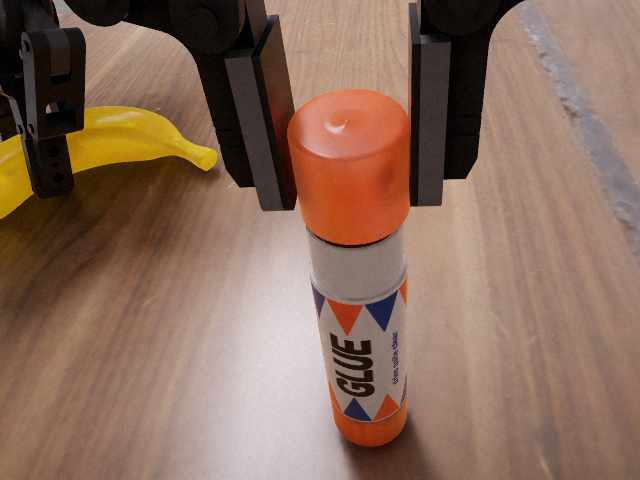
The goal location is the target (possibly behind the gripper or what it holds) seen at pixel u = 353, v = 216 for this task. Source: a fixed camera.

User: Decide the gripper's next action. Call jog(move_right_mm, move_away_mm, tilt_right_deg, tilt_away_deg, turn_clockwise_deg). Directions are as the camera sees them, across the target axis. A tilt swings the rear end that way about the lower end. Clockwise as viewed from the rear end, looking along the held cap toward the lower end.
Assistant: jog(-0.5, -0.3, 1, 6, 0)
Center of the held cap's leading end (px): x=355, y=203
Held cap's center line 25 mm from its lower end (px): x=346, y=120
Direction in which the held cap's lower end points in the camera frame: [0.12, 0.66, 0.75]
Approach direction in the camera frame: [0.10, 0.73, 0.67]
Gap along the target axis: 3.8 mm
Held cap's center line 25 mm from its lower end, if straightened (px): x=348, y=113
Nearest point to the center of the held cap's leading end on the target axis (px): x=352, y=204
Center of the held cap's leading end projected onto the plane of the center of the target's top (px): x=355, y=215
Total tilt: 6°
